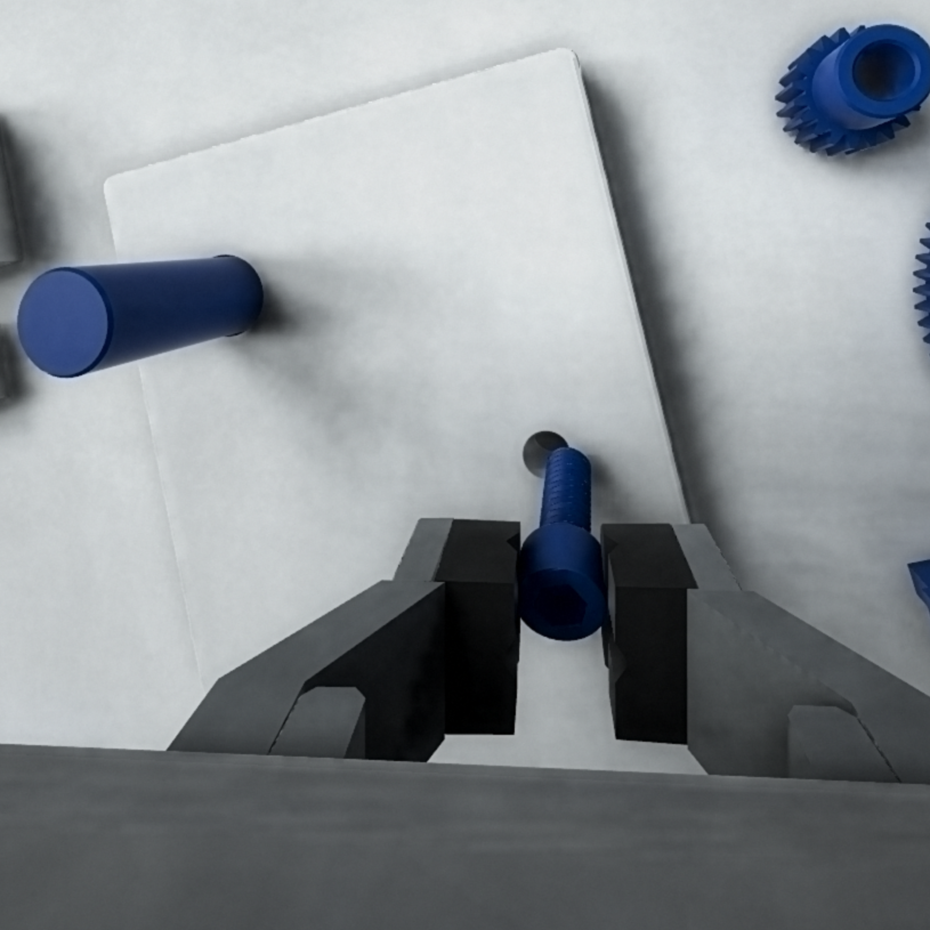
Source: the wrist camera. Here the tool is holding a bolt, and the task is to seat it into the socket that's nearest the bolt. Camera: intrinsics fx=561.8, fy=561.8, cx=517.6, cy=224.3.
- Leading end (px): [568, 464]
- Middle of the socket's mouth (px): [547, 455]
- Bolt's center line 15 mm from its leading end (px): [564, 529]
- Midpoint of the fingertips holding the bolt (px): [560, 564]
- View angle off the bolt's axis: 38 deg
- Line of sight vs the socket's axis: 22 deg
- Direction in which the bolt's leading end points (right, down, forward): [0.13, -0.26, 0.96]
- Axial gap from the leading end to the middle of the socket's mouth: 3.0 mm
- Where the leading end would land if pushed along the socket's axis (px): [569, 458]
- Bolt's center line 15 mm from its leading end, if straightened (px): [562, 504]

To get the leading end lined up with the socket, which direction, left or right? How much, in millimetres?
4.2 mm left

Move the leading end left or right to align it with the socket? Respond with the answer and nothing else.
Left

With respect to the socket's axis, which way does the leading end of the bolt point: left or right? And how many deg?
4 deg left

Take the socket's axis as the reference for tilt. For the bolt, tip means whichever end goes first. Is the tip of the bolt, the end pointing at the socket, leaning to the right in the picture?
No

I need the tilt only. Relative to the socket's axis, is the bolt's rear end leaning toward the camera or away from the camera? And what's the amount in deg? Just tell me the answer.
15 deg away

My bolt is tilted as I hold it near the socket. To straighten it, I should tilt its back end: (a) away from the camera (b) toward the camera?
b
